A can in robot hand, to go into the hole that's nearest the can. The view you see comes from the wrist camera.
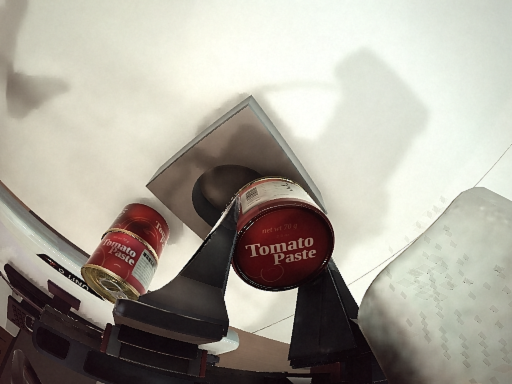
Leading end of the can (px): (271,218)
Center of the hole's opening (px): (233,202)
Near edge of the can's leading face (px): (274,175)
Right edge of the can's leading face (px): (312,218)
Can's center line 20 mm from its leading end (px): (277,233)
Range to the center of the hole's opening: 15.1 cm
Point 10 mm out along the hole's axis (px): (231,212)
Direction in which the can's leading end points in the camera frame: [-0.11, -0.33, 0.94]
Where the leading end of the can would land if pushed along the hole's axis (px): (270,208)
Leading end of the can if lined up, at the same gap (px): (231,212)
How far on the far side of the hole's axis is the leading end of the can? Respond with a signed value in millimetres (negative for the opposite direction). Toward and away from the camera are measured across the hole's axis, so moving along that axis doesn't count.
2.1
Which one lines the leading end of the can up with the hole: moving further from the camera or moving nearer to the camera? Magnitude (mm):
2.1 mm nearer
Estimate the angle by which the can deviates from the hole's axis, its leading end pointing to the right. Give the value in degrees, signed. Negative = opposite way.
-7
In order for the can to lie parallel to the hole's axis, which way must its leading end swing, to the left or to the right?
Right
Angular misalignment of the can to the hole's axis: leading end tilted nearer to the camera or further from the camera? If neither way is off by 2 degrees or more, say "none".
Further
